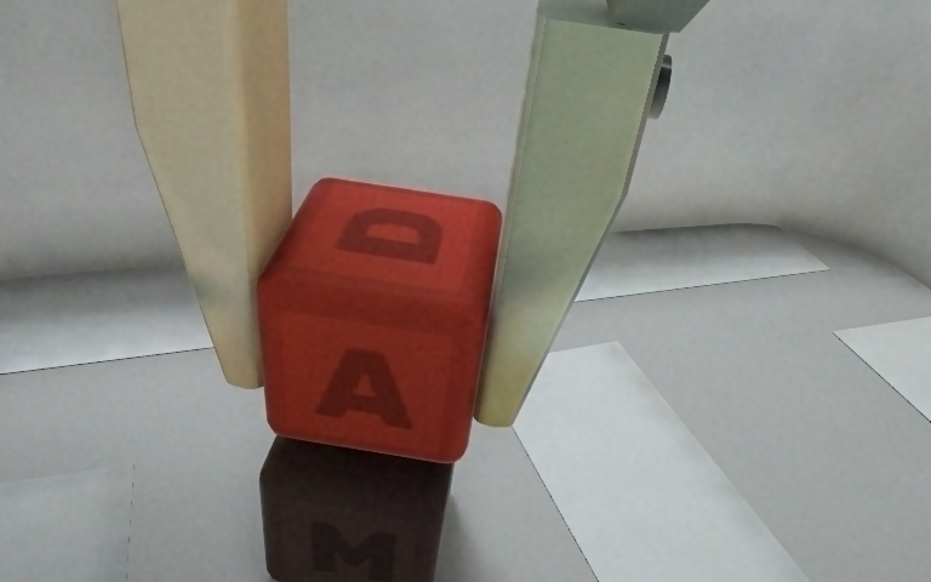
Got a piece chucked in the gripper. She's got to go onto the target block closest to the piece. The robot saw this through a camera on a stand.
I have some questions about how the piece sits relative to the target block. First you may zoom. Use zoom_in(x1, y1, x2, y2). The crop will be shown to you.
zoom_in(230, 122, 690, 582)
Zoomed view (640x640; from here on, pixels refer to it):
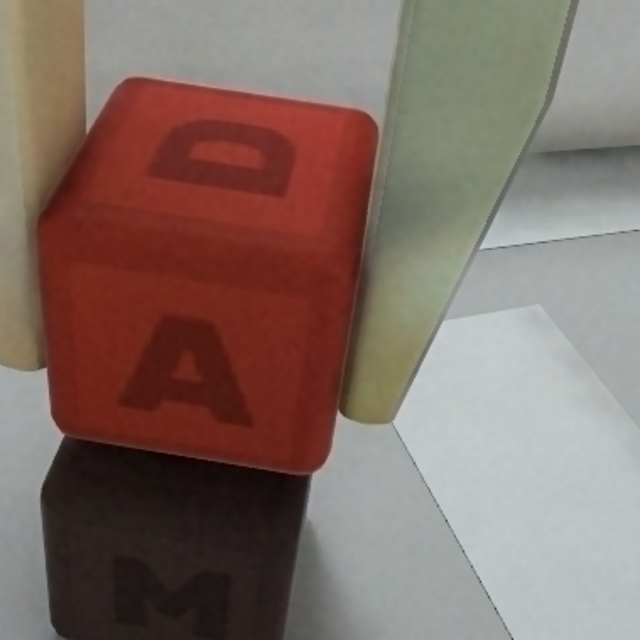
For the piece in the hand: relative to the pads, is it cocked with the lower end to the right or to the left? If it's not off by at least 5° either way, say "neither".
neither
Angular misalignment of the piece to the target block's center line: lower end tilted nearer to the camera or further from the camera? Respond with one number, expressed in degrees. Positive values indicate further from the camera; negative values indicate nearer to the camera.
+1.3
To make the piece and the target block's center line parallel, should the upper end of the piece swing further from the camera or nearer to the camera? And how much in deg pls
Further, 1.3°
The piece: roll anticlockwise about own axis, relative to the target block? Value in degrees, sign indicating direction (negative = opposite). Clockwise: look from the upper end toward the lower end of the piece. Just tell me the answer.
0.0
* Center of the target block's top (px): (195, 416)
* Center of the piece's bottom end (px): (213, 368)
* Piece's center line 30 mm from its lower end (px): (223, 185)
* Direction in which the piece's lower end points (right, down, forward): [-0.10, 0.79, 0.61]
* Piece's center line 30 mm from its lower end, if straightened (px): (225, 182)
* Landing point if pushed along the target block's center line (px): (210, 415)
